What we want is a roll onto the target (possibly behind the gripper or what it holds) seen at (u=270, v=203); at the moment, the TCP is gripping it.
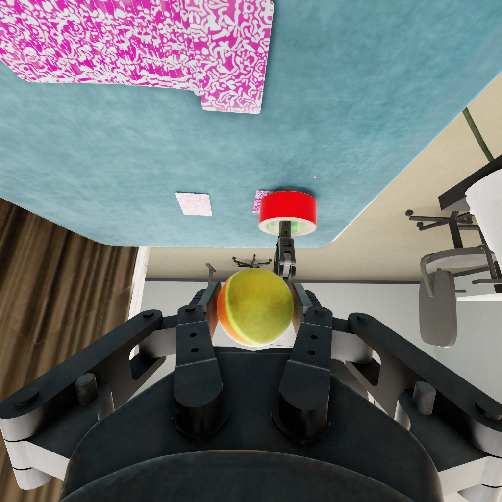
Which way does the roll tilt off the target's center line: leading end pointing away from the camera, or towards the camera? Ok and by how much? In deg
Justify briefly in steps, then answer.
If it were straight, the roll would be seen about 62° from end-on
It's seen about 65° from end-on
Its tail end leans 65 - 62 = 3° away from the camera, so its leading end points towards the camera
=> 3° towards

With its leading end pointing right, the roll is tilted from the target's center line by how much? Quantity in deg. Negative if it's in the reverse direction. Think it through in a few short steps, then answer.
Leading end at (287, 204)
30 mm back along its center line: (287, 220)
If it were straight, that would be at (288, 219)
The difference has a component of 1.2 px left
At about 0.57 px/mm, that's 1.2 / 0.57 = 2.1 mm
Its tail end leans asin(2.1 / 30) = 4° that way, so its leading end points right
=> 4
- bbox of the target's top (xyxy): [252, 190, 290, 214]
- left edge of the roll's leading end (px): (260, 203)
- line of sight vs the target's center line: 62°
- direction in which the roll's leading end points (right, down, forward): [0.08, -0.97, 0.23]
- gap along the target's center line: 7.0 mm
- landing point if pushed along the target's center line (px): (287, 200)
